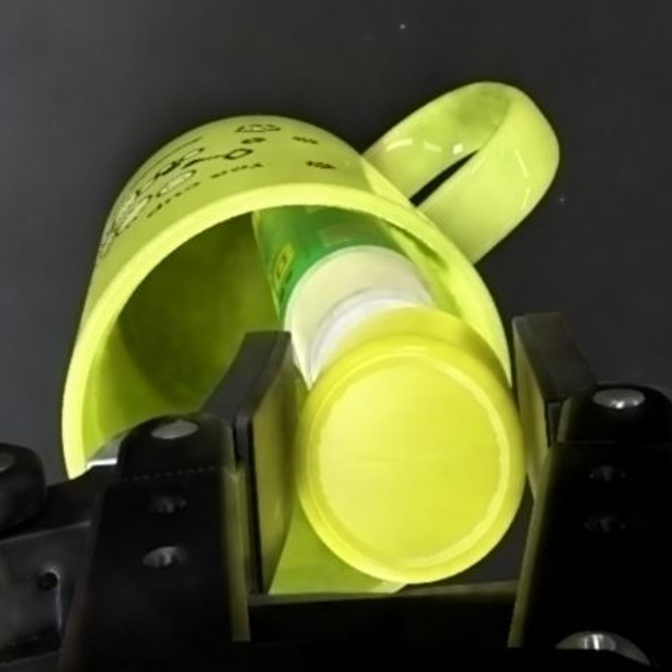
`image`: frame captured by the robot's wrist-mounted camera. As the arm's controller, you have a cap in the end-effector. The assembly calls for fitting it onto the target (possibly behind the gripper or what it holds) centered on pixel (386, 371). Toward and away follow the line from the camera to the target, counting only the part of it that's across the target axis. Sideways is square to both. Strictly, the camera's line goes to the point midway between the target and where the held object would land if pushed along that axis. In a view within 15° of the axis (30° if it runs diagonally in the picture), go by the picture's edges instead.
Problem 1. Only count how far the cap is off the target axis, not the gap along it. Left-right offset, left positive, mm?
-0.9 mm

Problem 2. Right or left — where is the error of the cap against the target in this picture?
Right

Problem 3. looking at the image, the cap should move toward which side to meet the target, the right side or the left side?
the left side

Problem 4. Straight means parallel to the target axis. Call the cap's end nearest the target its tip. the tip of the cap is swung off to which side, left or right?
right

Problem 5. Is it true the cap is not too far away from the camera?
Yes

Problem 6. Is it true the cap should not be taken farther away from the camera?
No

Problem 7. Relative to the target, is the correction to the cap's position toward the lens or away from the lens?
Away from the lens

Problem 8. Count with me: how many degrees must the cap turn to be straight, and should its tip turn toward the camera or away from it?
16 degrees, toward the camera.
